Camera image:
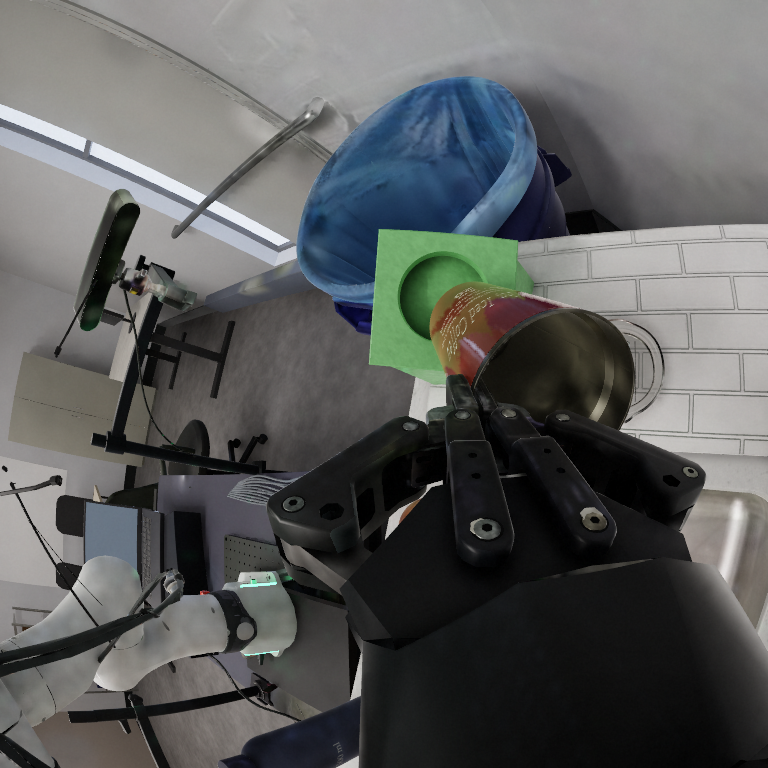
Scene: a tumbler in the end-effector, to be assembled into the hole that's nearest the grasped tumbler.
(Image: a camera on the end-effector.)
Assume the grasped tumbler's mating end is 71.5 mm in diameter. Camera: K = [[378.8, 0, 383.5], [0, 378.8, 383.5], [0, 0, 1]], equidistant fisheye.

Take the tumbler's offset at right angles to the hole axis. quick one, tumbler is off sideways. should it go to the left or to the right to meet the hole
to the left
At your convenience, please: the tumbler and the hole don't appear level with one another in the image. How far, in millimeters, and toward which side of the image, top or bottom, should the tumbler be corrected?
Toward the top, 22.7 mm
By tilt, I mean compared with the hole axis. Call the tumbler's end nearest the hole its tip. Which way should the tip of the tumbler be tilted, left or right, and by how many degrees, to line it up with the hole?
Right, 11.4 degrees
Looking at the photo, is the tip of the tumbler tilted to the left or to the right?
To the left.
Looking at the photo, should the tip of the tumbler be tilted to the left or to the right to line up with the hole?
To the right.
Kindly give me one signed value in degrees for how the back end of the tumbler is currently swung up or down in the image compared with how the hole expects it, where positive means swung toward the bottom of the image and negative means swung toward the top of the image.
+14.0°
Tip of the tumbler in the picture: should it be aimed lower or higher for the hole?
lower
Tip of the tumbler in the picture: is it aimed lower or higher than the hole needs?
higher
